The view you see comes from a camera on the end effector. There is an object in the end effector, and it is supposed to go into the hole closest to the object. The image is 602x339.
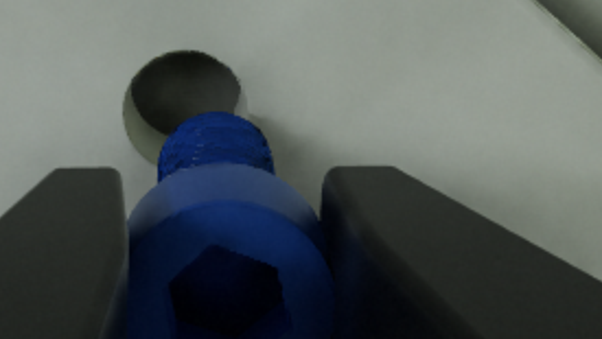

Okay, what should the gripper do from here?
Tilt the object's rear end 6° toward the top of the picture, pivoting on its leading end. Move the object 2.2 mm left and 3.3 mm toward the top of the picture. Then slide it straight in.
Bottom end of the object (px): (215, 163)
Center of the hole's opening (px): (185, 112)
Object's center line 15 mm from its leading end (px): (220, 232)
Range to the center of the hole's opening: 13.2 cm
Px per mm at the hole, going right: 13.6
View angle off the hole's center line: 9°
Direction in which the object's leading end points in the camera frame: [0.07, -0.29, 0.96]
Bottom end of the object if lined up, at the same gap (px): (185, 118)
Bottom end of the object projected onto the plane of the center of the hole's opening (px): (214, 156)
